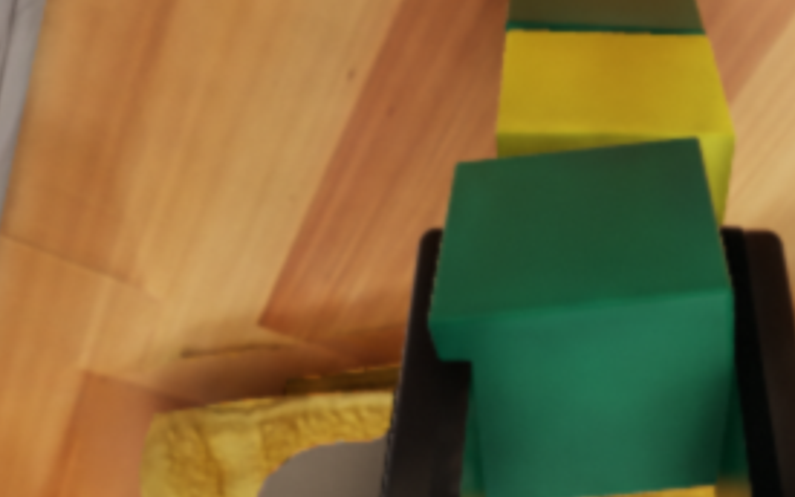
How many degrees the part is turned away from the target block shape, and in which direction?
8° counterclockwise

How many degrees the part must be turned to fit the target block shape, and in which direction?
8° clockwise

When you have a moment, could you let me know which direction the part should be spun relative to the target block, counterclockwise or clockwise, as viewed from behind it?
Clockwise

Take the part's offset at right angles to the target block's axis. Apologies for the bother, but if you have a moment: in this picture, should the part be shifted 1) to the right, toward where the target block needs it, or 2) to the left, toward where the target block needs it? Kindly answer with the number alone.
1

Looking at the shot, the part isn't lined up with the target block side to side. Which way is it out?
Left

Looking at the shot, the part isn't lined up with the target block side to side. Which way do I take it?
Right

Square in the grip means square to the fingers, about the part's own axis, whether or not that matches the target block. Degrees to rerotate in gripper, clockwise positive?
+8°

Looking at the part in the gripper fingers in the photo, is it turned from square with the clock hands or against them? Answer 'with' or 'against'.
against
